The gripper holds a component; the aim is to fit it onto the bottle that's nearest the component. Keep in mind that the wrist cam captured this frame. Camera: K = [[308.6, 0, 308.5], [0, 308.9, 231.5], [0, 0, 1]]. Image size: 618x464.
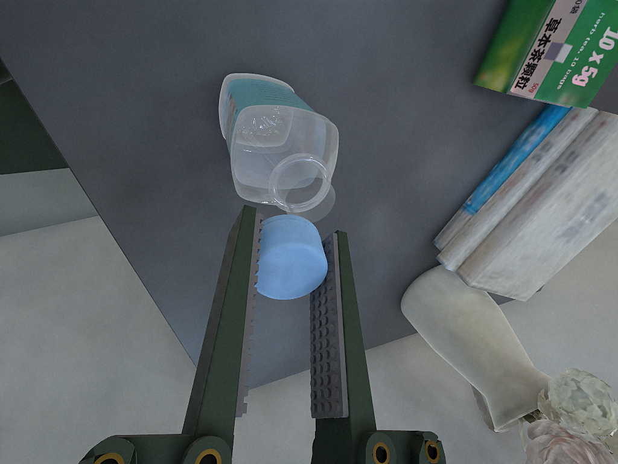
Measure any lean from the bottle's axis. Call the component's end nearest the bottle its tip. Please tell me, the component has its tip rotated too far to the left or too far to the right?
Too far to the right.
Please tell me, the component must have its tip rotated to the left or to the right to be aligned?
To the left.
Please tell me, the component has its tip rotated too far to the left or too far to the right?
Too far to the right.
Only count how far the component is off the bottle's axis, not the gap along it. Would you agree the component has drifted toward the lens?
No
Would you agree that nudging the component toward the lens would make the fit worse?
No
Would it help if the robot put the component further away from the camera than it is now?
No
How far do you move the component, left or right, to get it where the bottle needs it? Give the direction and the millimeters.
19.1 mm right
